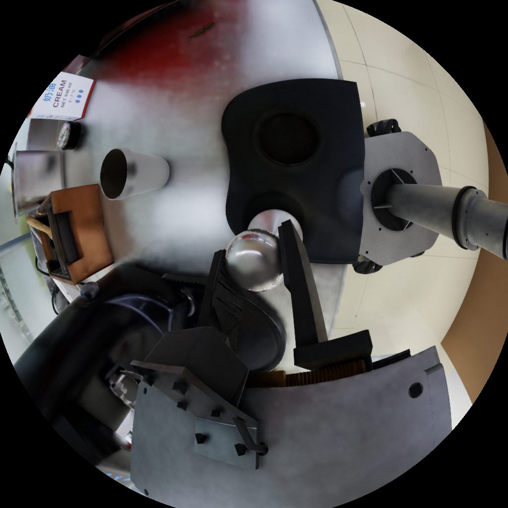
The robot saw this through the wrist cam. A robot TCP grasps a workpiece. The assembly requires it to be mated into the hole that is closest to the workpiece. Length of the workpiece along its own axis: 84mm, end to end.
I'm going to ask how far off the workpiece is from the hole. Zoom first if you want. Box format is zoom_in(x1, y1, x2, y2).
zoom_in(190, 140, 360, 310)
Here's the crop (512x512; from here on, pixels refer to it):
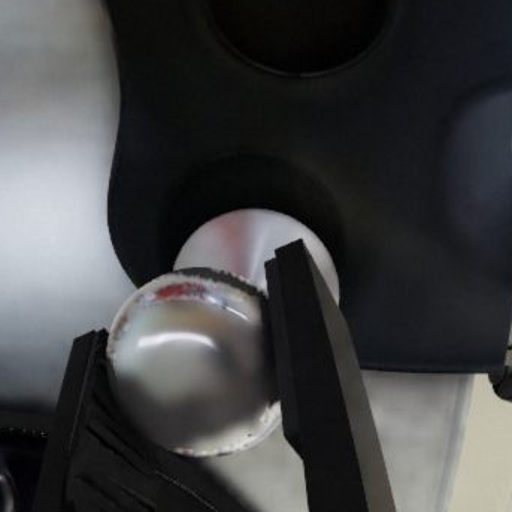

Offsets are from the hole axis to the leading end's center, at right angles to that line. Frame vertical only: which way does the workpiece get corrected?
Toward the top

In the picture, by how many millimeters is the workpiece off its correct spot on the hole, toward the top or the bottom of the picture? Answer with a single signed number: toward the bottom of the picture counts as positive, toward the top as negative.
+15.9 mm

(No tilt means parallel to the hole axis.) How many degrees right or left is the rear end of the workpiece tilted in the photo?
4° left.

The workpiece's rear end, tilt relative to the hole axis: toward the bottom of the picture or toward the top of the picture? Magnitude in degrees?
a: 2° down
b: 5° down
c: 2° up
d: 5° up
c
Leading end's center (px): (255, 292)
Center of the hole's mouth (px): (250, 244)
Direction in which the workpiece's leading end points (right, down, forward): [0.27, -0.30, 0.91]
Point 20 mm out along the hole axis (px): (244, 255)
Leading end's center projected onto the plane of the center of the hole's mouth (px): (256, 289)
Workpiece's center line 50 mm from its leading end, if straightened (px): (235, 342)
